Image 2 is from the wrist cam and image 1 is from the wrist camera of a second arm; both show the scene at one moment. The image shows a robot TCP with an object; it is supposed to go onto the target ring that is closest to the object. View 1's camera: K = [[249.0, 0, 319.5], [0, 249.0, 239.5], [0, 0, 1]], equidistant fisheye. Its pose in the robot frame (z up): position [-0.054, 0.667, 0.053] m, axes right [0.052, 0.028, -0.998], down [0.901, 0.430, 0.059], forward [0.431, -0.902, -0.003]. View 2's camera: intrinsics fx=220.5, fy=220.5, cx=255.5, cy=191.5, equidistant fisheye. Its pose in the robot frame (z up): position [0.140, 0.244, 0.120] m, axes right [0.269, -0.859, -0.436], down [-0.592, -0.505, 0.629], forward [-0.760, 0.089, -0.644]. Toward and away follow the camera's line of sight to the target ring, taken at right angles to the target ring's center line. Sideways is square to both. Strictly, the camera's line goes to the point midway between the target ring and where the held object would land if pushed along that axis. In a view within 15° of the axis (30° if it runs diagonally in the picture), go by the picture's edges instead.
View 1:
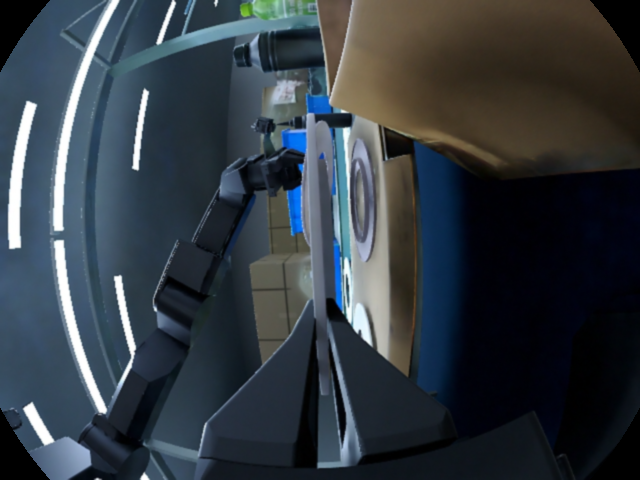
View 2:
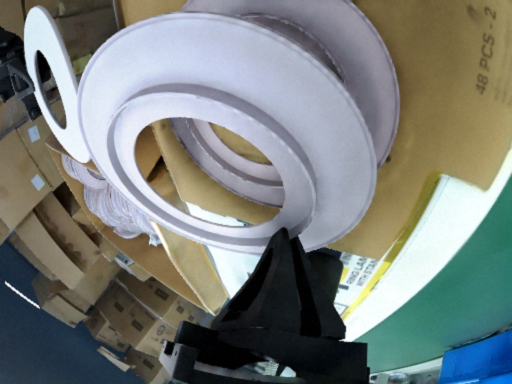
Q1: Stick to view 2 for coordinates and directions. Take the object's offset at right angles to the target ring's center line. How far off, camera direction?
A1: 25 mm too far from the camera.
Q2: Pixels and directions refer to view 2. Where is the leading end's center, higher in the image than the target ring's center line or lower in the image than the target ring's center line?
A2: lower
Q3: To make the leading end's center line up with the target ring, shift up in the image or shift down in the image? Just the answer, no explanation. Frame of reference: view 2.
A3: up
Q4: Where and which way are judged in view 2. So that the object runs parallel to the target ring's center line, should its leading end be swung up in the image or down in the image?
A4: down
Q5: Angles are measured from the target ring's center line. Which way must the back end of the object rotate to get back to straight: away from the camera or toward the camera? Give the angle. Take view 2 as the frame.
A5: Away from the camera, 2°
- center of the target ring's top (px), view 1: (355, 200)
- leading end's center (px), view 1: (322, 184)
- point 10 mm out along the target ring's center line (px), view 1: (349, 200)
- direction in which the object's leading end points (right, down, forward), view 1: [0.97, 0.12, -0.19]
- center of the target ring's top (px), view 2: (250, 111)
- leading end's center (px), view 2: (204, 183)
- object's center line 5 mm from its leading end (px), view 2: (201, 189)
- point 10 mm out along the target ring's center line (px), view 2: (243, 117)
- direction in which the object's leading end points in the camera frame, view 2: [0.23, -0.78, 0.59]
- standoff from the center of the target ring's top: 5.3 cm
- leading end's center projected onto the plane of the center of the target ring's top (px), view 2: (244, 142)
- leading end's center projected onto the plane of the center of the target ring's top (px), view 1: (355, 182)
